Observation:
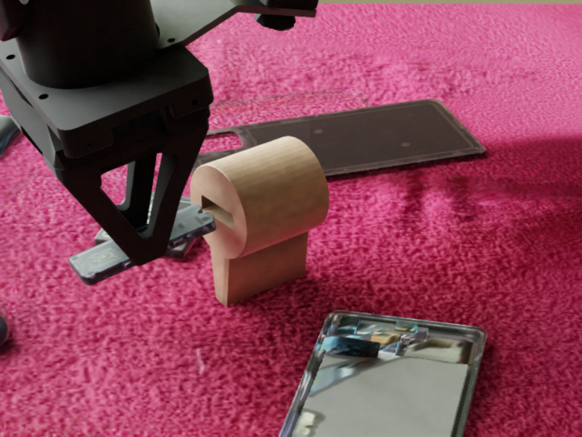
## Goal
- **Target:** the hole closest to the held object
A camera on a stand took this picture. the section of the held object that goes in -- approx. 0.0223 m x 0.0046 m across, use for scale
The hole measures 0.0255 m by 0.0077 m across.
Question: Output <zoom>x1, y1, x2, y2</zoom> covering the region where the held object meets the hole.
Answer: <zoom>0, 120, 250, 370</zoom>
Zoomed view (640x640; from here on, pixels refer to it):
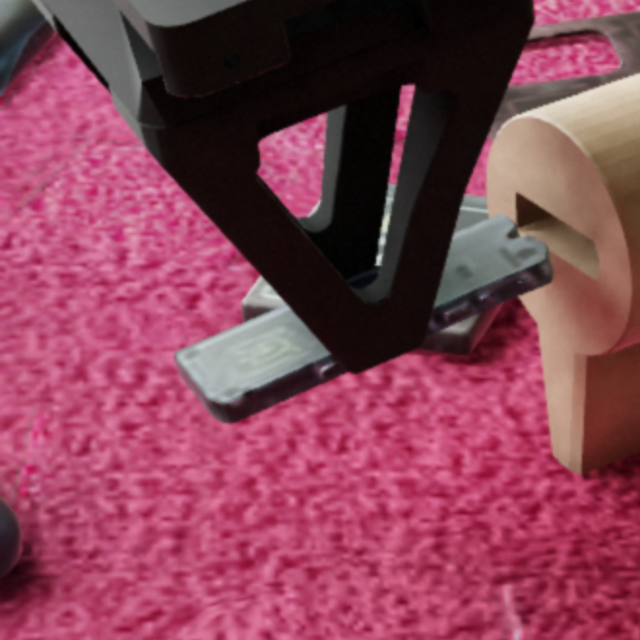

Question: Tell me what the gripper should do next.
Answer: Swing the held object's tail end 4° up in the image and 15° towards the camera, pivoting on its leading end. Roll it 3° clockwise, as seen from its tail end. Then push it straight in.

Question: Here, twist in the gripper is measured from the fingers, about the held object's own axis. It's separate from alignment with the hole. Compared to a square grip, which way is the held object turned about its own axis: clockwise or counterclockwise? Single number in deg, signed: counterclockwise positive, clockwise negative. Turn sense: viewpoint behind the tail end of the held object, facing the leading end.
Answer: 4

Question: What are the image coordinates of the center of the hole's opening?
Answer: [557, 236]

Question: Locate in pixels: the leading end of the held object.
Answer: [536, 242]

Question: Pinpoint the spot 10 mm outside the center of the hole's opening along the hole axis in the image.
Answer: [511, 253]

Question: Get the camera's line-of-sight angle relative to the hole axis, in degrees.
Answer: 60°

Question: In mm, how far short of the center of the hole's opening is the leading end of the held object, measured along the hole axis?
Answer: 4.2 mm

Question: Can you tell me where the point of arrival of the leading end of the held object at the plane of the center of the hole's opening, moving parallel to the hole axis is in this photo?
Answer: [555, 235]
